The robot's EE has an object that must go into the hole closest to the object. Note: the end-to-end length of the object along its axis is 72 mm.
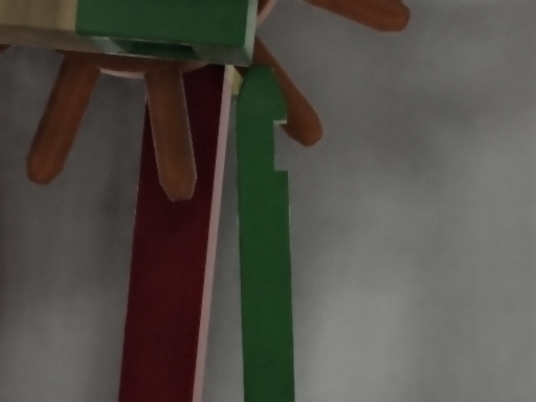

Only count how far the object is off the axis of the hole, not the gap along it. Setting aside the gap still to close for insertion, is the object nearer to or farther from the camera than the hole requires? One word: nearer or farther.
farther
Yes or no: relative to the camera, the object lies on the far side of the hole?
Yes
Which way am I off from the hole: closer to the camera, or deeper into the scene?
Deeper into the scene.
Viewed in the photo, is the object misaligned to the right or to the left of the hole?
Right
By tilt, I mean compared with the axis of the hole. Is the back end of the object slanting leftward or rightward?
It slants rightward.
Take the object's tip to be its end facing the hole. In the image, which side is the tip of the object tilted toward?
Left
